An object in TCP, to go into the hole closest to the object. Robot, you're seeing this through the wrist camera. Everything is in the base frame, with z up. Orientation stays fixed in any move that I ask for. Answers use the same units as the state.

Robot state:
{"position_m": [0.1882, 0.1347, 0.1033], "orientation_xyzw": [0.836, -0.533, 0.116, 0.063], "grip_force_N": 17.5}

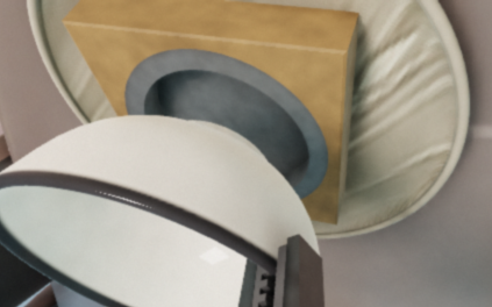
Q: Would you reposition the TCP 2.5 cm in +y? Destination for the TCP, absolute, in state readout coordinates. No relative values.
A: [0.1882, 0.1597, 0.1033]

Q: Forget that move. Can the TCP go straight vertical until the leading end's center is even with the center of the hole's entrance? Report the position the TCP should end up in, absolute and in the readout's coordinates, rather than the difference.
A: [0.1882, 0.1347, 0.0820]

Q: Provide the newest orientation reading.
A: [0.836, -0.533, 0.116, 0.063]
